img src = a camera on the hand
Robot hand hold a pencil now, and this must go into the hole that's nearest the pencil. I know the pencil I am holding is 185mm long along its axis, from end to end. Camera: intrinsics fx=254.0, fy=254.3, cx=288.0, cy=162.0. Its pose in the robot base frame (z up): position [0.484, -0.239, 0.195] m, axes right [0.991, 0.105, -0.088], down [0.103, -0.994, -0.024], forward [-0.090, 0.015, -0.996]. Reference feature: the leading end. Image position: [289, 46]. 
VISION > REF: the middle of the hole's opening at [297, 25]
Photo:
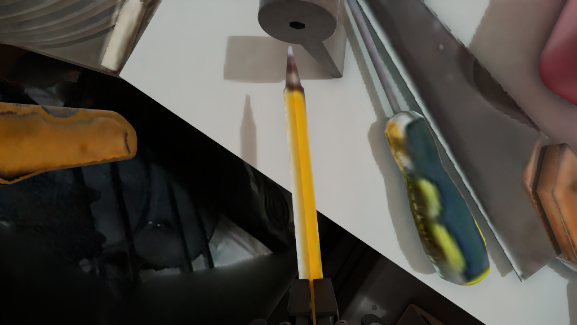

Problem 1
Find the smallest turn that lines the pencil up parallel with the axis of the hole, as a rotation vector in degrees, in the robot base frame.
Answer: [8, 0, -12]

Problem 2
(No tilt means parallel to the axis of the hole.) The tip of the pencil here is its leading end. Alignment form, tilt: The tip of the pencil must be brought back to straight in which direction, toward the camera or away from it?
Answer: The tip must be brought back 9.3° toward the camera.

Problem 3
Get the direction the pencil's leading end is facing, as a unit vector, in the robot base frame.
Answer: [-0.20, 0.97, -0.14]

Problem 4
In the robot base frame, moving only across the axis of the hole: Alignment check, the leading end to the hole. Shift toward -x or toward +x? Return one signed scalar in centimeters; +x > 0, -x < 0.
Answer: +0.3

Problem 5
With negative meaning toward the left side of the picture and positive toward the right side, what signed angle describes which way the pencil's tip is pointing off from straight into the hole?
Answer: -10.4°

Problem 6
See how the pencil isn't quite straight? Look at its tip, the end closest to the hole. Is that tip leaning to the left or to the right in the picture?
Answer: Left

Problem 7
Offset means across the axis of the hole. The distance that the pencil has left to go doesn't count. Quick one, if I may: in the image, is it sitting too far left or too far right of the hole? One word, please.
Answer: left
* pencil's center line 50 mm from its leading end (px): [298, 143]
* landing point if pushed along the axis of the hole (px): [291, 25]
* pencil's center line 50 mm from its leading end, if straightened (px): [279, 145]
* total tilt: 13.9 degrees
